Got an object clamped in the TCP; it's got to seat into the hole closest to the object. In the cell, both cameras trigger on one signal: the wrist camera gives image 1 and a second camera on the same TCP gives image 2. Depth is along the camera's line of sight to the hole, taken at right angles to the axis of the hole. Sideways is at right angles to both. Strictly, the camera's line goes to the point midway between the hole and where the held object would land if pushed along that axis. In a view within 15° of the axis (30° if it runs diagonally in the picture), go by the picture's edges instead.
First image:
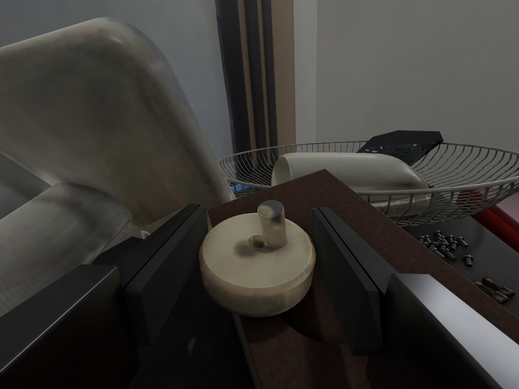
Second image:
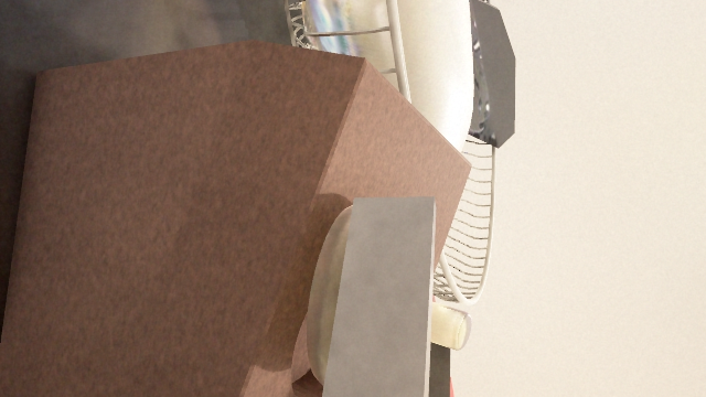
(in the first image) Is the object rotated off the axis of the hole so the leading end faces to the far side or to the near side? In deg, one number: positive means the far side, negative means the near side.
-15
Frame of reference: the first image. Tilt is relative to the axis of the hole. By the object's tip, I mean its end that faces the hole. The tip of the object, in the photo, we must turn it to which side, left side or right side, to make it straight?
right
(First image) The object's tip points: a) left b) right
a
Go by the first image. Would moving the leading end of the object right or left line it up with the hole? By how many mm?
24.1 mm right
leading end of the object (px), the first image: (257, 266)
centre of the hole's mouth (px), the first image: (319, 277)
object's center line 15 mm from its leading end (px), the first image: (257, 235)
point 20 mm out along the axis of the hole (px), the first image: (326, 248)
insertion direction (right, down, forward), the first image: [0.09, 0.75, 0.66]
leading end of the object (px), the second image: (342, 292)
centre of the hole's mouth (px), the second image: (344, 331)
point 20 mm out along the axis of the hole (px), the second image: (410, 362)
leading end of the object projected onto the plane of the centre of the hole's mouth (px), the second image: (316, 281)
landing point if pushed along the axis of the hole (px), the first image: (259, 275)
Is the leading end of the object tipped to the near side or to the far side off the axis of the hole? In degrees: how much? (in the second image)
10 deg to the near side
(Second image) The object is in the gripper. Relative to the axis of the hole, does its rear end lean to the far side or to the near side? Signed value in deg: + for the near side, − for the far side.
-10
